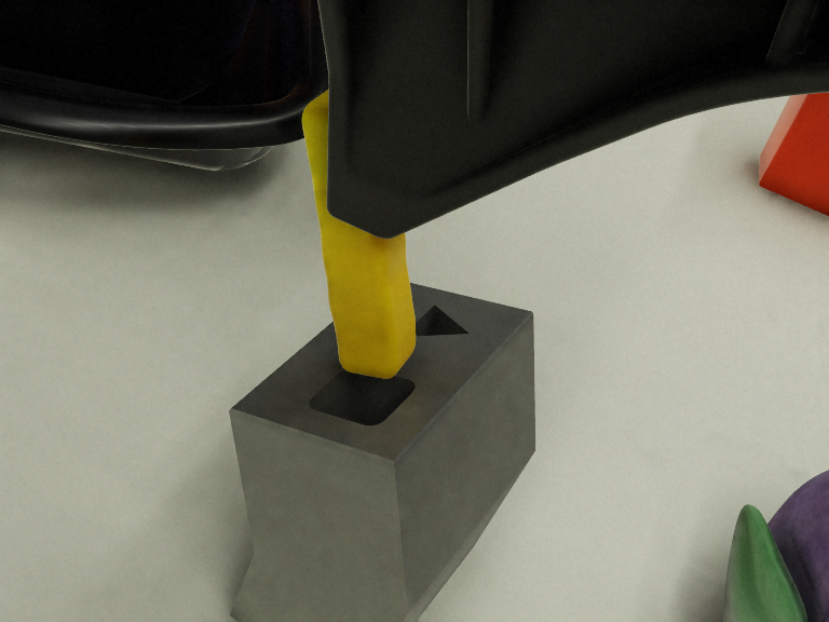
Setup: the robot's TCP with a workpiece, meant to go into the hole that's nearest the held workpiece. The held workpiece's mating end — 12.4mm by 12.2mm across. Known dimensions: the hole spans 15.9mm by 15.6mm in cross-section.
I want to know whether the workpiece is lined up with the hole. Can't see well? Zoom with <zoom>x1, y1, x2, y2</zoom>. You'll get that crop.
<zoom>170, 200, 510, 540</zoom>
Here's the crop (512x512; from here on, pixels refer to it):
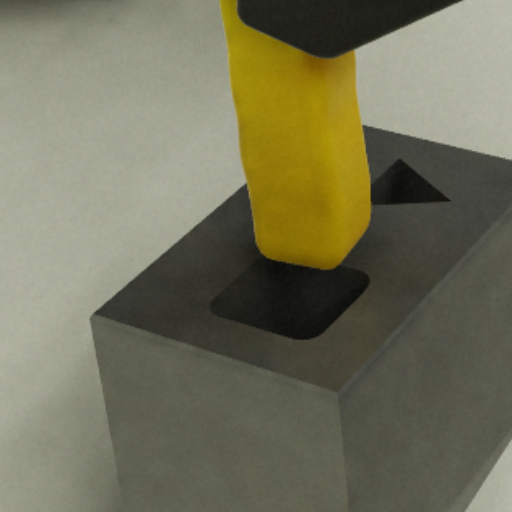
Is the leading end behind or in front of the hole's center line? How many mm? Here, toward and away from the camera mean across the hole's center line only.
6.3 mm behind
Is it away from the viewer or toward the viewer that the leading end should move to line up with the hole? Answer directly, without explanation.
Toward
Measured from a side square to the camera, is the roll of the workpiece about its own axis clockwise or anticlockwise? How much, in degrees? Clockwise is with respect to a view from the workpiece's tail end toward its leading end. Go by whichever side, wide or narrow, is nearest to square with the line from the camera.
29° clockwise
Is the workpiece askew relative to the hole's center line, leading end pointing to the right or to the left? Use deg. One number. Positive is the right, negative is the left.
1
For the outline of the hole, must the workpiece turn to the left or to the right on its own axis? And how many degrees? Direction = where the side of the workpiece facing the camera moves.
7° left
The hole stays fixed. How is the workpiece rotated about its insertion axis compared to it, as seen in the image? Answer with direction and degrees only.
counterclockwise 7 degrees
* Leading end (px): [315, 248]
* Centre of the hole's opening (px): [290, 293]
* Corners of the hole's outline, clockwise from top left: [200, 310], [271, 245], [379, 276], [311, 345]
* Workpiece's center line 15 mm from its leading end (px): [302, 144]
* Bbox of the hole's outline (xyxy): [200, 245, 379, 345]
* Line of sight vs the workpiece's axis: 56°
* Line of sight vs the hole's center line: 55°
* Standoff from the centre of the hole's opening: 1.9 mm
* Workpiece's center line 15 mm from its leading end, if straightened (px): [305, 144]
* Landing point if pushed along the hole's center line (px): [316, 261]
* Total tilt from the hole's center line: 1°
